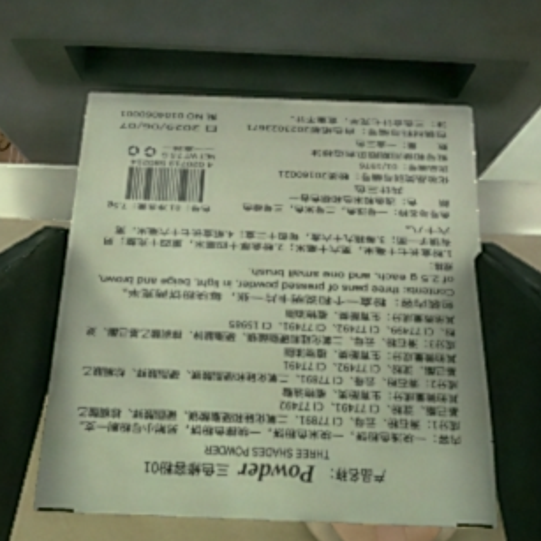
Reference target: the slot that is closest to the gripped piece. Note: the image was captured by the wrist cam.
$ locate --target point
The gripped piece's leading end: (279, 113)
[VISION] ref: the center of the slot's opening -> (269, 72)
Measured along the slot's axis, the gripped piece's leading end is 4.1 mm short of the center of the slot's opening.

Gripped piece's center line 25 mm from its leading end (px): (275, 228)
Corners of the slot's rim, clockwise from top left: (62, 44), (478, 63), (457, 98), (81, 81)
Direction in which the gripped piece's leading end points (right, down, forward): [0.04, -0.94, 0.35]
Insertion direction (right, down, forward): [0.04, -0.95, 0.32]
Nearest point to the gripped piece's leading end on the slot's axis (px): (268, 91)
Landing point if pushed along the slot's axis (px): (280, 95)
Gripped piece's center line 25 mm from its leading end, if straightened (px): (274, 229)
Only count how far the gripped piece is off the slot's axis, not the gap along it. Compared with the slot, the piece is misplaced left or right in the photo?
Right
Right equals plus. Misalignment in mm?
2.4 mm
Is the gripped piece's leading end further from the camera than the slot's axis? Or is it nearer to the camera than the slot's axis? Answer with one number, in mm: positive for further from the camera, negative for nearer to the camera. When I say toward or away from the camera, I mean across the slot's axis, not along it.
+10.8
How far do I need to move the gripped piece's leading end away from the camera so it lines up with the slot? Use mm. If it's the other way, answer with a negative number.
-10.8
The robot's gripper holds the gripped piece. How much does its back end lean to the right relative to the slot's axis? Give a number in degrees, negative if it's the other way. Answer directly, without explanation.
0
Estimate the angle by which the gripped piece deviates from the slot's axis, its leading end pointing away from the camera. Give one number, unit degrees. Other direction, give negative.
+2
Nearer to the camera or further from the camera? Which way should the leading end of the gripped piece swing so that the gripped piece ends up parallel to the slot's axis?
Nearer
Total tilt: 2°
